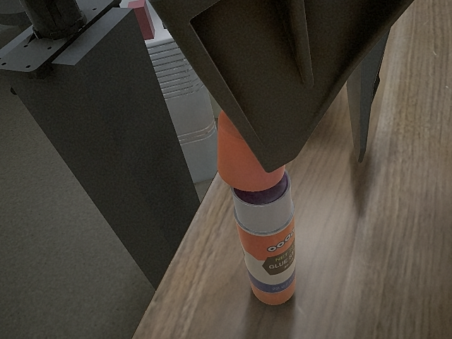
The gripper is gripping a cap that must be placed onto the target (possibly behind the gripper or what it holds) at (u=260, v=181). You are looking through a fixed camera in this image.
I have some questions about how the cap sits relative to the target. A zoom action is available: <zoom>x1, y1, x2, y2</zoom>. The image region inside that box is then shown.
<zoom>180, 120, 320, 260</zoom>
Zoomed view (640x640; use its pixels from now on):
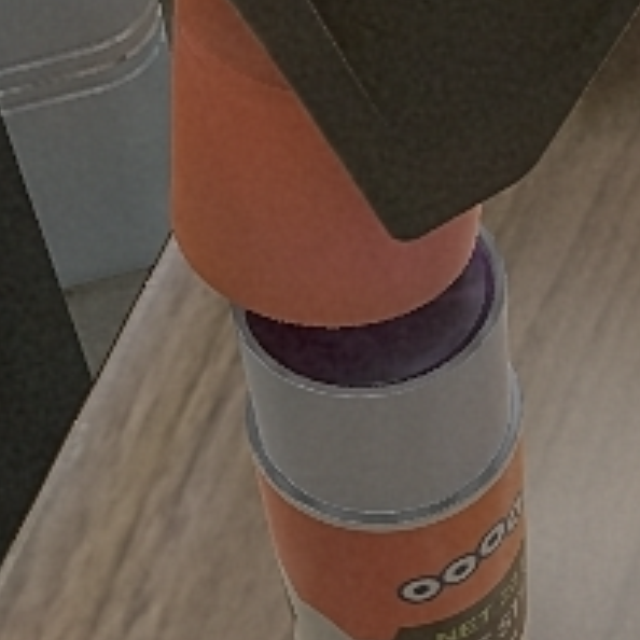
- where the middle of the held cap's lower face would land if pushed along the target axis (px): [329, 250]
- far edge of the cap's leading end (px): [308, 112]
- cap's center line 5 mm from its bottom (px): [326, 172]
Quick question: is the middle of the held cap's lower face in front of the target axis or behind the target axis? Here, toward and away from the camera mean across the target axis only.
behind
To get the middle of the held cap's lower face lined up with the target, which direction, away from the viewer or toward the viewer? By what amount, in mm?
4.4 mm toward
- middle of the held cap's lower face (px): [323, 213]
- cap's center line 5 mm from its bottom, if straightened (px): [317, 175]
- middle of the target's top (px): [366, 283]
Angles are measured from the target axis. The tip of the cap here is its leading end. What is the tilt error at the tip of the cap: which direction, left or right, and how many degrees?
Left, 9°
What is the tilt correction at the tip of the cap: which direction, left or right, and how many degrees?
Right, 9°
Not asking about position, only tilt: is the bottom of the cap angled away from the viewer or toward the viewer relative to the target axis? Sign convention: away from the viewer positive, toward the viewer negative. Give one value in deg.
-3
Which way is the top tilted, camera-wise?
Away from the camera.
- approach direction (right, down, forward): [0.15, 0.65, 0.74]
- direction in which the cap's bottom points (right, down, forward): [-0.01, 0.71, 0.71]
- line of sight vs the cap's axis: 46°
